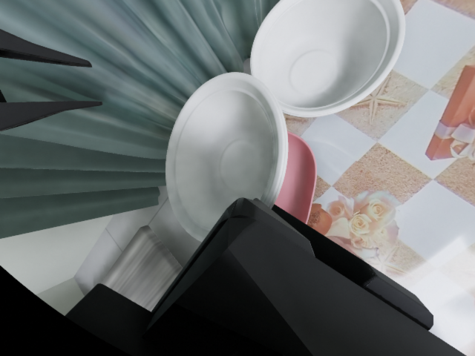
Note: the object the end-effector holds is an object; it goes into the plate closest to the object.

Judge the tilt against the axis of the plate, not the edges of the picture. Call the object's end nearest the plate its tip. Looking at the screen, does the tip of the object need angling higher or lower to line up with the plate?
Higher

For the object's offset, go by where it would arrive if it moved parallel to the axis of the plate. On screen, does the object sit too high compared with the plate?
Yes

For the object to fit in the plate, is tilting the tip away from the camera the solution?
Yes

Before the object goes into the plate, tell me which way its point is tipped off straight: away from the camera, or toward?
Toward
